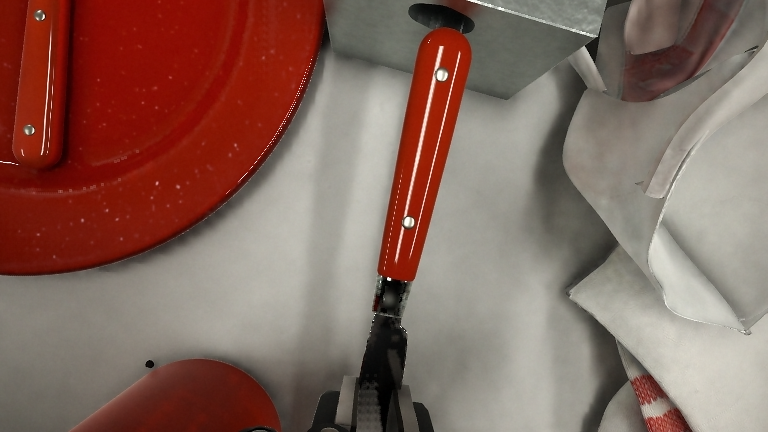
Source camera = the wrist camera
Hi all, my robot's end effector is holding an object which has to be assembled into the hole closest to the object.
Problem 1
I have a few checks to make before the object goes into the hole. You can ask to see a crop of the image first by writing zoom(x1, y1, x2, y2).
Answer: zoom(350, 0, 590, 240)
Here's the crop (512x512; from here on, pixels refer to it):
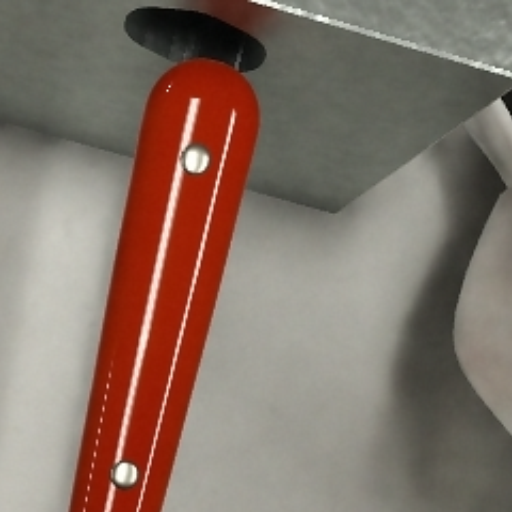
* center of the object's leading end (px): (214, 62)
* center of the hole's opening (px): (194, 41)
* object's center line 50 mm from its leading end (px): (144, 371)
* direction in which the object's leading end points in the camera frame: [0.21, -0.97, -0.10]
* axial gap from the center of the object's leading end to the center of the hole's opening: 2.5 mm
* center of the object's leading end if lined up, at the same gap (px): (190, 56)
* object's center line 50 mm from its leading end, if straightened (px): (137, 367)
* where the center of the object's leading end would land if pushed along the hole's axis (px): (218, 46)
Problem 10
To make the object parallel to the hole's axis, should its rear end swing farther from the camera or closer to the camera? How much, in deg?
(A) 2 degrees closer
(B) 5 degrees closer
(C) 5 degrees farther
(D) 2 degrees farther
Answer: B
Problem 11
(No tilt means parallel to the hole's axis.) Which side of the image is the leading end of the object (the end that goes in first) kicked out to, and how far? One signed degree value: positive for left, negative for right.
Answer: 2°
